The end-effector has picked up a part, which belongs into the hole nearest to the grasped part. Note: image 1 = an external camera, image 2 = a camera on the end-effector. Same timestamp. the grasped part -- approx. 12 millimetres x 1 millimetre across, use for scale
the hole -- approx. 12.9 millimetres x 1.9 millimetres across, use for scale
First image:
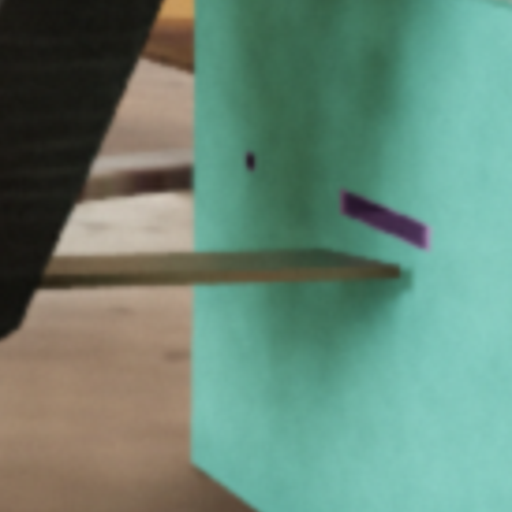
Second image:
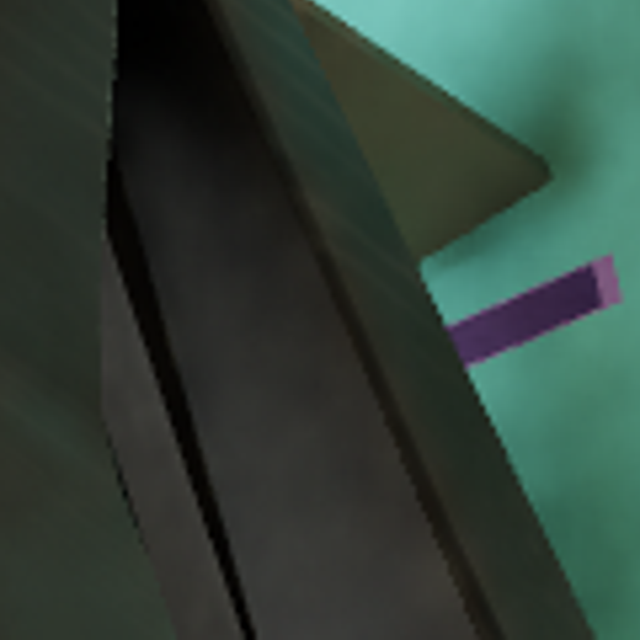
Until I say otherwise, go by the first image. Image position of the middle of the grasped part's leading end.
(361,263)
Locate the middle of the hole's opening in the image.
(383,219)
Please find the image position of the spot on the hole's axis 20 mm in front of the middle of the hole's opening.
(142,232)
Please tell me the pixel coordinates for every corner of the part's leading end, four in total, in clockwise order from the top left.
(325,248), (401,265), (400,278), (324,260)
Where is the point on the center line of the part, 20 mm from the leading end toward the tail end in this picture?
(121,270)
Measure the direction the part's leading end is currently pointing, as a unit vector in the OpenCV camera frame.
[0.77, -0.10, 0.63]
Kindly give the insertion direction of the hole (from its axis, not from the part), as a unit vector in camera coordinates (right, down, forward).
[0.78, -0.14, 0.61]
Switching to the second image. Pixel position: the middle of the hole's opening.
(454,348)
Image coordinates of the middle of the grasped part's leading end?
(425,247)
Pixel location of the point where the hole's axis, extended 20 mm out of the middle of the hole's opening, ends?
(154,134)
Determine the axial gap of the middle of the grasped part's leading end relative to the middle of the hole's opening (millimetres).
1.6 mm
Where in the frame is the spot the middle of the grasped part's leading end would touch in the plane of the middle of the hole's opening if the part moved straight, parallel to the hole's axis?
(447,262)
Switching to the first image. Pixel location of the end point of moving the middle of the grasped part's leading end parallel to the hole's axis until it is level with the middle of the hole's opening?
(379,261)
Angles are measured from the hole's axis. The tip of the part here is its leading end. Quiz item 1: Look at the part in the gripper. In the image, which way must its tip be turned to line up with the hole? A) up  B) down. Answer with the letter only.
A
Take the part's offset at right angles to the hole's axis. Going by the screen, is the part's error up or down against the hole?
The error is down on the screen.
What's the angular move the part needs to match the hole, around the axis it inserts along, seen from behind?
7 degrees clockwise
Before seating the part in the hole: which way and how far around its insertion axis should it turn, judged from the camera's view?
clockwise 7°
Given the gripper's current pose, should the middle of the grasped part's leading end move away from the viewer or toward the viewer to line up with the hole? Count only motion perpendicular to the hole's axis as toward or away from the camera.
toward
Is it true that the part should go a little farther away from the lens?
No
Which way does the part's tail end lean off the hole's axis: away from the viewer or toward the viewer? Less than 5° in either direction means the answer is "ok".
ok
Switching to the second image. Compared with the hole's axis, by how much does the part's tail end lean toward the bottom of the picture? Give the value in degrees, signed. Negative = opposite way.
2
